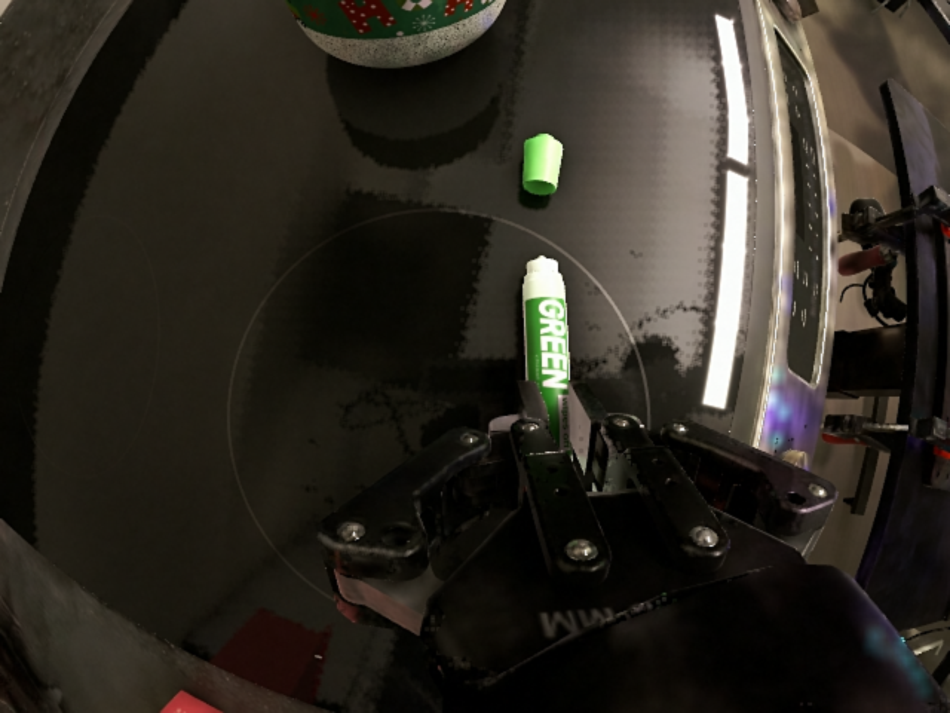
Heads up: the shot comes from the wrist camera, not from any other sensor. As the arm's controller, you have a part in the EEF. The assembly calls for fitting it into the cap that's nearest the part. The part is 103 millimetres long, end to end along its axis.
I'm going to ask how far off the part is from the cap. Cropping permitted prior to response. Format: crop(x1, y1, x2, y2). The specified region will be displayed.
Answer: crop(390, 120, 660, 390)
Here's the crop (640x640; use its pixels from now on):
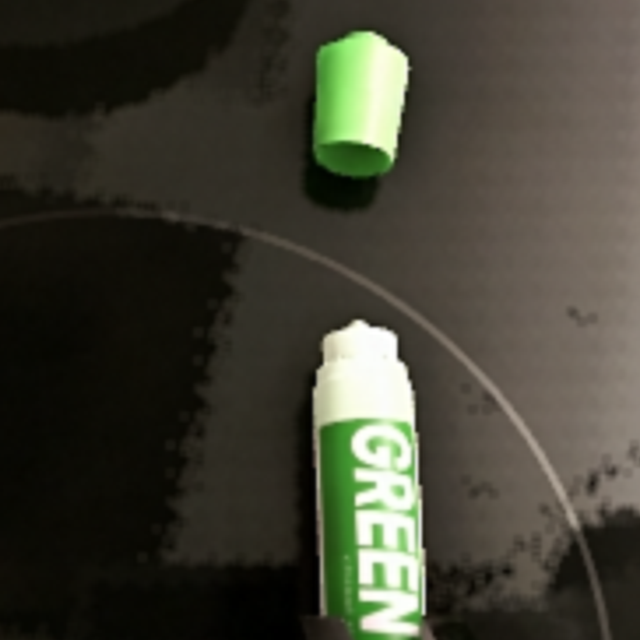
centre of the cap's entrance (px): (352, 159)
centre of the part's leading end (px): (357, 321)
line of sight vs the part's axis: 69 degrees
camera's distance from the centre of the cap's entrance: 20.7 cm
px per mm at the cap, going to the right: 5.1
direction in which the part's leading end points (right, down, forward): [-0.02, -0.99, 0.14]
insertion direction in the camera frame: [0.14, -0.99, 0.06]
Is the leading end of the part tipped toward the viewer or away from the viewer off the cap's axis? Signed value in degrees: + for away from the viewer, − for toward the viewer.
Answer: +4
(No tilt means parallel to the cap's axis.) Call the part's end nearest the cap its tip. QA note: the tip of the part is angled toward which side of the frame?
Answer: Left
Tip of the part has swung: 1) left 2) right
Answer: 1
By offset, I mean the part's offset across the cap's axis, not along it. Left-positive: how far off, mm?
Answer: -4.4 mm
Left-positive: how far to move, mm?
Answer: 4.4 mm
